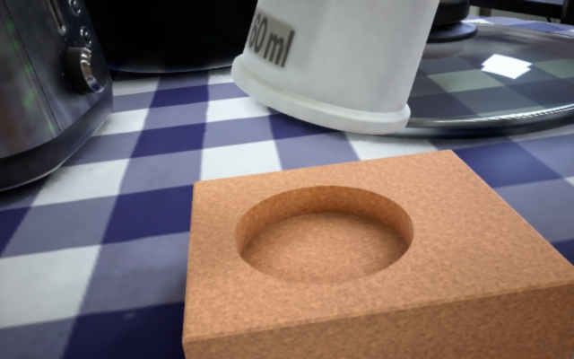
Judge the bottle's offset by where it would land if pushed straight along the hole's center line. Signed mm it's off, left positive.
-1 mm
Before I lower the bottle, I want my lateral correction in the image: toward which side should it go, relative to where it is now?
The left.
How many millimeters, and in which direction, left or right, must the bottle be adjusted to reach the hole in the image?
1 mm, left
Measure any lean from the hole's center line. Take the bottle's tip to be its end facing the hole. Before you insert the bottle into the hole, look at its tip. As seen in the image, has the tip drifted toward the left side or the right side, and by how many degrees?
The left side, 19.5 degrees
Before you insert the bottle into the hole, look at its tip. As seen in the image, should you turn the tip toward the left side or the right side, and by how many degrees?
The right side, 19.5 degrees
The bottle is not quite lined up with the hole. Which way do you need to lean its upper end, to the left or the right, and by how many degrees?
To the left, 19.5°
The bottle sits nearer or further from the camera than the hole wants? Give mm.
Further, 2 mm.
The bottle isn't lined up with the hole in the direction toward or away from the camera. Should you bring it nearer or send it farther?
Nearer
